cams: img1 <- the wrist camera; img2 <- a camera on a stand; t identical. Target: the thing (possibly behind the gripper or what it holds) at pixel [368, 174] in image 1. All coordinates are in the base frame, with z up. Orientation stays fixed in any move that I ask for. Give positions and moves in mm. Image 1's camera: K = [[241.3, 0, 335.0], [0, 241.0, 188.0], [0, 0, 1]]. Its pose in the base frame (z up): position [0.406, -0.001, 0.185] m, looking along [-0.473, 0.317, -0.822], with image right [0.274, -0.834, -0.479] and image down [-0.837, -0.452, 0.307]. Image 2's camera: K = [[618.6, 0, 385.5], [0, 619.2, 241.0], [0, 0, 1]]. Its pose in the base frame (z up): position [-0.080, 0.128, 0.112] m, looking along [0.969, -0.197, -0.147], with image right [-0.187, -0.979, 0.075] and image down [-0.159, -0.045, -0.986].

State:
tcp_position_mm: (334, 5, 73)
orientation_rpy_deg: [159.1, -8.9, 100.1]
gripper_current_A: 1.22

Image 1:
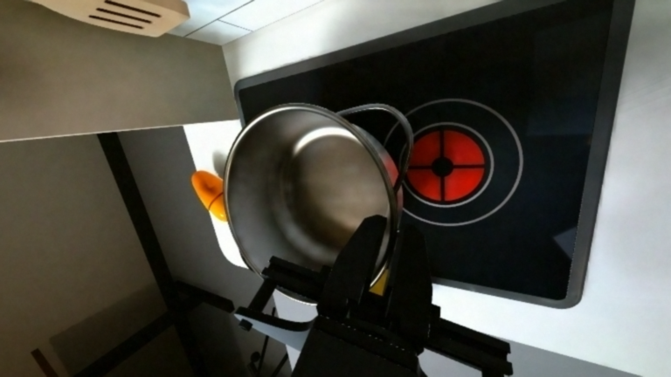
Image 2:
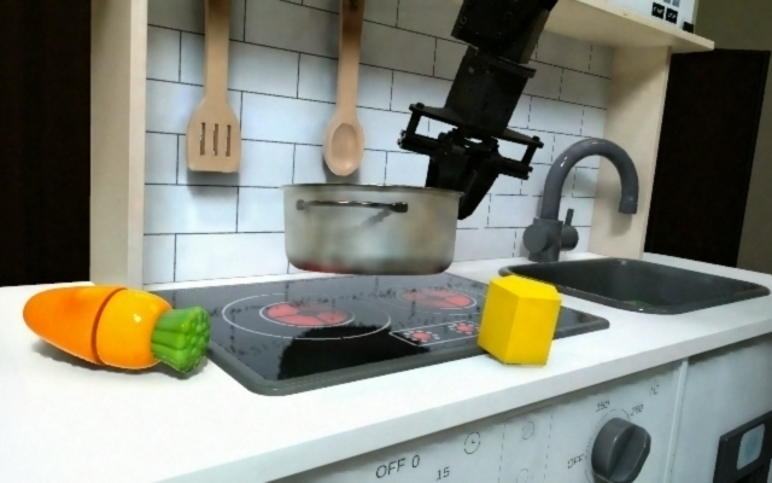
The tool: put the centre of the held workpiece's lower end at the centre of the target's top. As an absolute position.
(349, -8, 45)

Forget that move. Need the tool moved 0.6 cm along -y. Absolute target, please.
(334, -1, 73)
